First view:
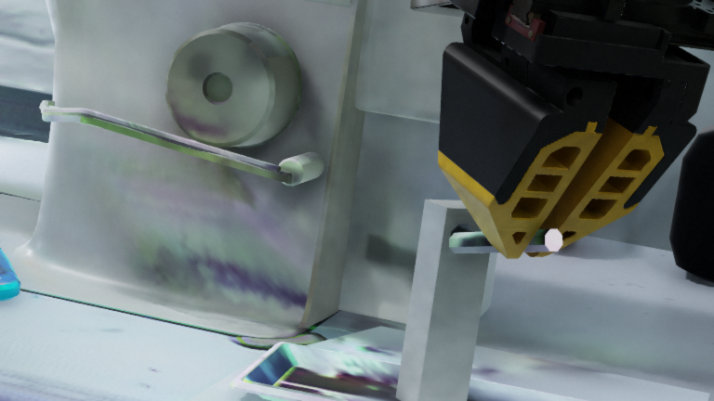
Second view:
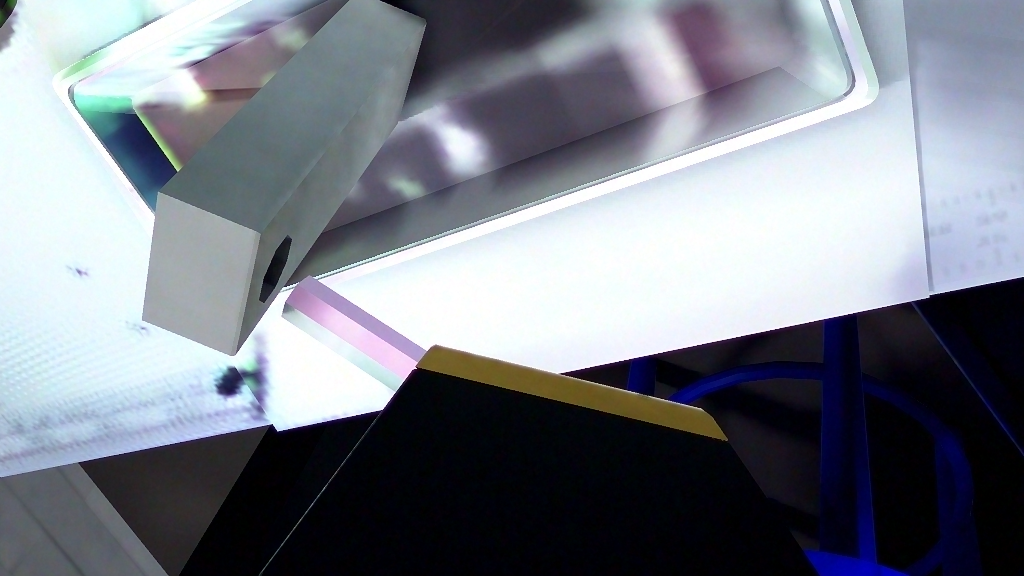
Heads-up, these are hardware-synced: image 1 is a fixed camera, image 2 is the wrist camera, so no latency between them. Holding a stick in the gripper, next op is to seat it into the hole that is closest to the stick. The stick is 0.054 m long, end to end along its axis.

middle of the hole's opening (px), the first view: [461, 237]
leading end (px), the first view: [457, 243]
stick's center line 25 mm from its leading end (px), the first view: [499, 241]
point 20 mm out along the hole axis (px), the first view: [494, 251]
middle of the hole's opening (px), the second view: [275, 269]
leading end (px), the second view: [298, 297]
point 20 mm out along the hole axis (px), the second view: [403, 320]
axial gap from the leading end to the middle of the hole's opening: 4.0 mm
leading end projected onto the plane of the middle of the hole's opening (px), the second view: [273, 287]
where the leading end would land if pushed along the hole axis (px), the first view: [451, 240]

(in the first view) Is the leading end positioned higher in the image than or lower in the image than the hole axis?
lower

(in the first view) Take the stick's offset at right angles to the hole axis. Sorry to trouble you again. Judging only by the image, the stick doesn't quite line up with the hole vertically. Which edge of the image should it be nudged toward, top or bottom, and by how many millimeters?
Top, 2.4 mm

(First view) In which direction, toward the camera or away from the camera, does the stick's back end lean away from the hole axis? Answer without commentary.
toward

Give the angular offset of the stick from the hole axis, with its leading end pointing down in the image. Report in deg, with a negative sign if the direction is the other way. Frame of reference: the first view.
+14

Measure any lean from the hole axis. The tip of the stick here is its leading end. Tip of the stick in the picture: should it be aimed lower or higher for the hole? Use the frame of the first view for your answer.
higher

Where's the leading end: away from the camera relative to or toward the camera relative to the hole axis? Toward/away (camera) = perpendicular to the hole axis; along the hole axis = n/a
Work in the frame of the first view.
toward

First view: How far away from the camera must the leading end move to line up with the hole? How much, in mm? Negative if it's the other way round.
+4.0
